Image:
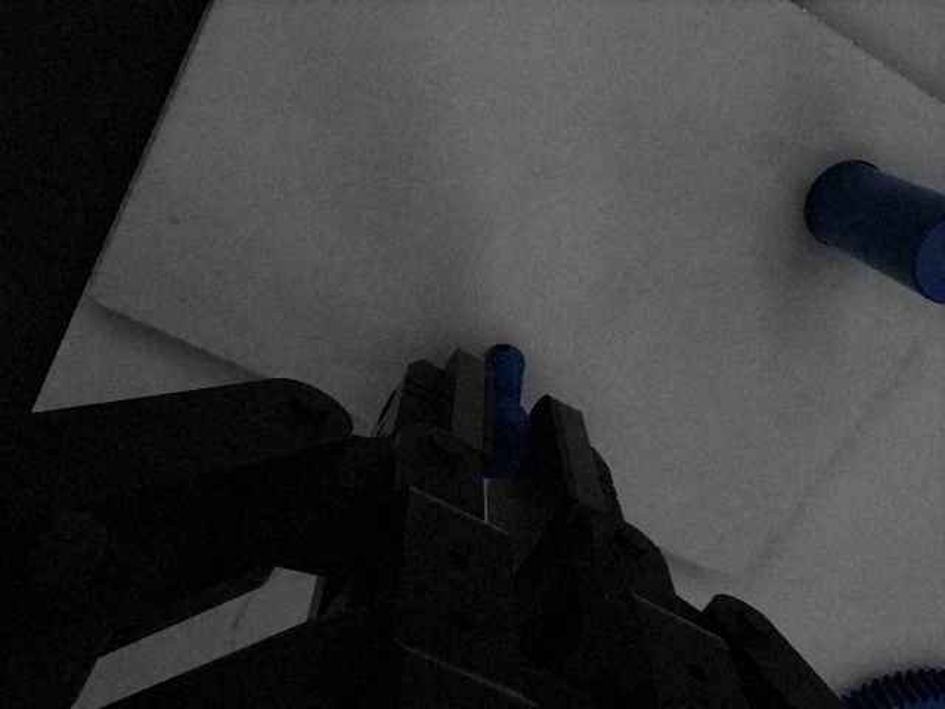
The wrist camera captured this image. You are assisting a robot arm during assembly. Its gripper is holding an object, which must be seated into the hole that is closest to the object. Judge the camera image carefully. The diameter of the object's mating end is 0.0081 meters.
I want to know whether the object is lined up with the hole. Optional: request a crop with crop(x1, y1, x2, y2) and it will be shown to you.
crop(440, 320, 590, 470)
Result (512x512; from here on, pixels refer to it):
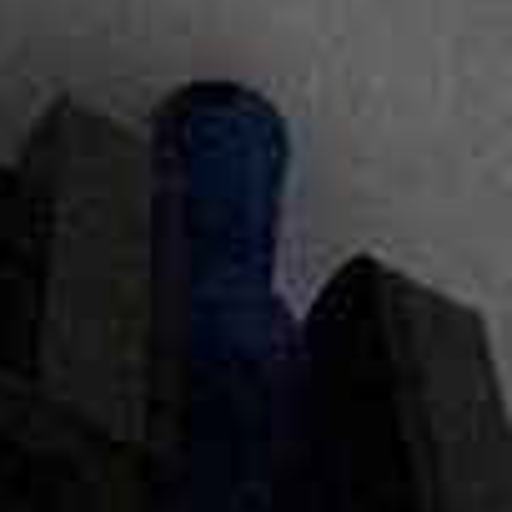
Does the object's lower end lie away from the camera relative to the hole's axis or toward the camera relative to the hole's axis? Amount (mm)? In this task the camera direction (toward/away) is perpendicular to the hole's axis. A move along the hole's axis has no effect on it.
0 mm
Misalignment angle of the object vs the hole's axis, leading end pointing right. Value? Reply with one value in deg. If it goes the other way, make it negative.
14
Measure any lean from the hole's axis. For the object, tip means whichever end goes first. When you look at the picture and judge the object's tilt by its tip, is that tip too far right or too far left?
The tip is too far right.
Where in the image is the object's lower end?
[214, 166]
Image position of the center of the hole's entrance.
[210, 155]
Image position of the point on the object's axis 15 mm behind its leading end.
[193, 302]
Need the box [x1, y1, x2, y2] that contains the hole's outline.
[134, 82, 287, 226]
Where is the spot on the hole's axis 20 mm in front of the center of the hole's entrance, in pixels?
[267, 305]
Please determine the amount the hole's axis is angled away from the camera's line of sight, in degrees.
24°
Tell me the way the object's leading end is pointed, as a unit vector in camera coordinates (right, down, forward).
[0.10, -0.46, 0.88]
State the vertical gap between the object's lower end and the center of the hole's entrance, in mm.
2 mm
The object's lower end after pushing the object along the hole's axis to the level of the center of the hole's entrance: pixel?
[210, 155]
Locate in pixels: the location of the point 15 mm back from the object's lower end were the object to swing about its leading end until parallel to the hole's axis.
[256, 278]
